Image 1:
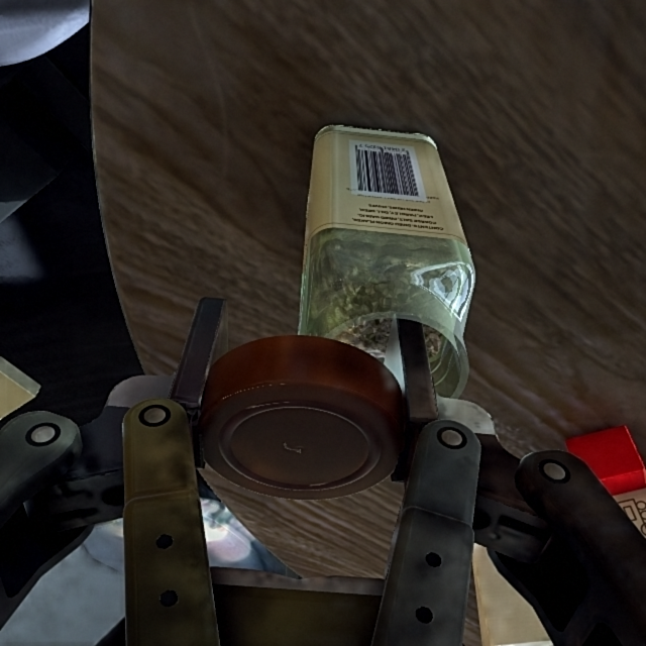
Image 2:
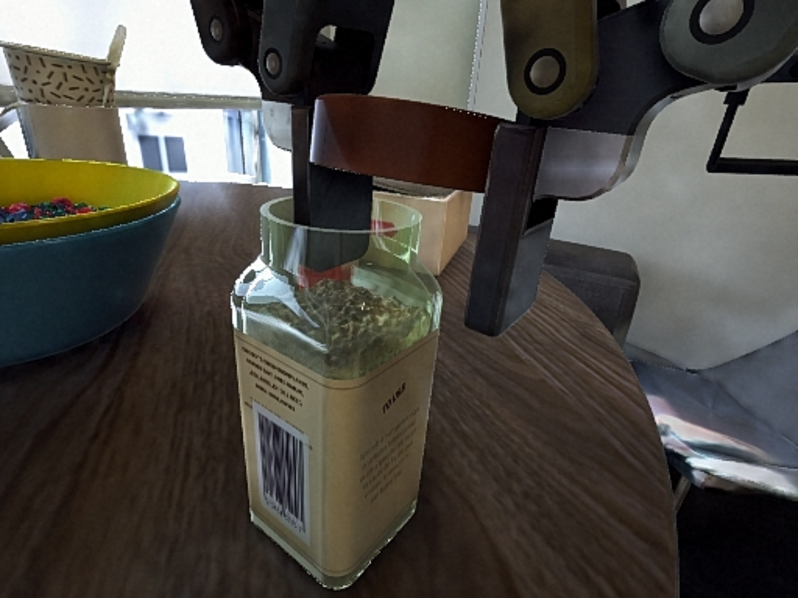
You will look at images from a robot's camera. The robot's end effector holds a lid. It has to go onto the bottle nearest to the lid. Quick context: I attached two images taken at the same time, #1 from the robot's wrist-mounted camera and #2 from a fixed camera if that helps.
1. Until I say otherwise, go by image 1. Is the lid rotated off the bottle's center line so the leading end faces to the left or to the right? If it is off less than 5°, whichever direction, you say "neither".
neither
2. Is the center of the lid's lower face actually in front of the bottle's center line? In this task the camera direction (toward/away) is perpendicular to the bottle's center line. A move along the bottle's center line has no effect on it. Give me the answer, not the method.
Yes
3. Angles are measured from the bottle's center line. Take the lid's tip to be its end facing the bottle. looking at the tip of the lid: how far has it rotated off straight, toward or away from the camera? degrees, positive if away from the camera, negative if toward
-8°
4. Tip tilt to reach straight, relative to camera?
8° away from the camera.
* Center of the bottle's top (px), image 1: [387, 375]
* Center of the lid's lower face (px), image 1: [302, 403]
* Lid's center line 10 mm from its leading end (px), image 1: [300, 440]
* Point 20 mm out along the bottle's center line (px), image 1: [393, 439]
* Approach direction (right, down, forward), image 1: [0.01, -0.62, 0.79]
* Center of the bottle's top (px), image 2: [343, 210]
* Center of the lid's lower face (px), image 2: [416, 178]
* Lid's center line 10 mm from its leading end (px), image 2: [424, 128]
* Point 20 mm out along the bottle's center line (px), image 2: [345, 121]
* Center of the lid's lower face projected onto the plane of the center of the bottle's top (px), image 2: [412, 227]
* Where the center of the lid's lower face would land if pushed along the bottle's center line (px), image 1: [304, 371]
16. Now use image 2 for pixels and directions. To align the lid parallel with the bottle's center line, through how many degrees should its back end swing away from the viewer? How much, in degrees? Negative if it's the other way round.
-6
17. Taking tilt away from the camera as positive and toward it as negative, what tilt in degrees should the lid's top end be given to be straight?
-6°
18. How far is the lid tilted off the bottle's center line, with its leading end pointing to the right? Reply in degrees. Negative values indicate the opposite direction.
-5
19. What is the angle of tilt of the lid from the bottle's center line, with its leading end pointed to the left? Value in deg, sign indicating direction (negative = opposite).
5
